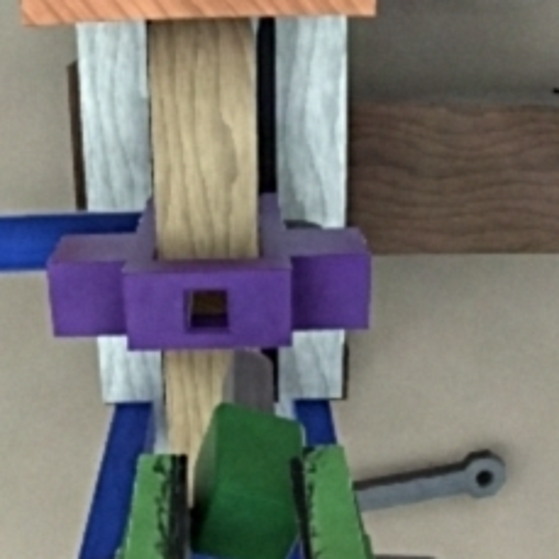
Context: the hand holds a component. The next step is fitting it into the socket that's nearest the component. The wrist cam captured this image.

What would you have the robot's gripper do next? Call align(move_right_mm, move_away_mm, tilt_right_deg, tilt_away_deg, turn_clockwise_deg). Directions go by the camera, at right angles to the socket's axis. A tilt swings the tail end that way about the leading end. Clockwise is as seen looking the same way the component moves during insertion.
align(-8.2, -4.2, 0, -7, -19)
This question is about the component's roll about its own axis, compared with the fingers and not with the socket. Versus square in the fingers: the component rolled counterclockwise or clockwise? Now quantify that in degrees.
clockwise, 19°
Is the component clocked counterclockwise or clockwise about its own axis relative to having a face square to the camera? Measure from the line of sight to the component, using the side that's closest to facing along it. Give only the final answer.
clockwise
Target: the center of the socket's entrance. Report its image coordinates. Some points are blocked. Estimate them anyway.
[207, 310]
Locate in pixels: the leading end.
[246, 360]
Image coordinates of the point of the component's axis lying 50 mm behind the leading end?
[249, 525]
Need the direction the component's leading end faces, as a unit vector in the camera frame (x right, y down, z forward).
[-0.02, -0.50, 0.87]
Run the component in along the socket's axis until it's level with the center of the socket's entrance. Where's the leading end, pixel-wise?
[245, 329]
